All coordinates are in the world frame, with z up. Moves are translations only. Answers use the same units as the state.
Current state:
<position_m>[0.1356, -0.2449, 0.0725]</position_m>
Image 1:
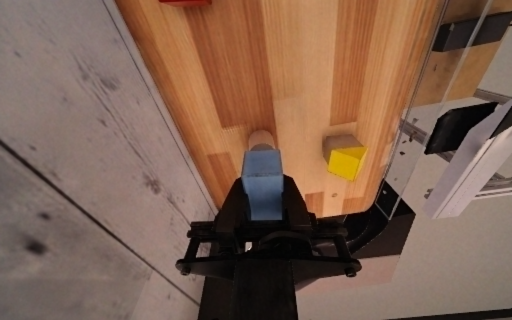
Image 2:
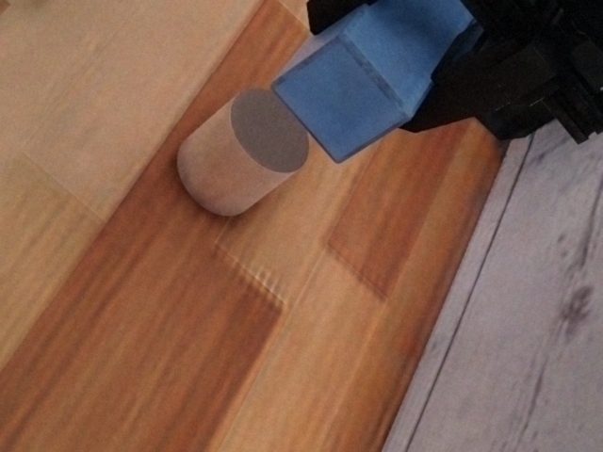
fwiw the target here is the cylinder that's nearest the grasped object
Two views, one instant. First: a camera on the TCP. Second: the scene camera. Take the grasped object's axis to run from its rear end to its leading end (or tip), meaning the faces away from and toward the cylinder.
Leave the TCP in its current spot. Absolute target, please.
[0.1356, -0.2449, 0.0725]
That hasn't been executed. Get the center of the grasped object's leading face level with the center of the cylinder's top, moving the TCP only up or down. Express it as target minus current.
[0.0000, 0.0000, -0.0347]
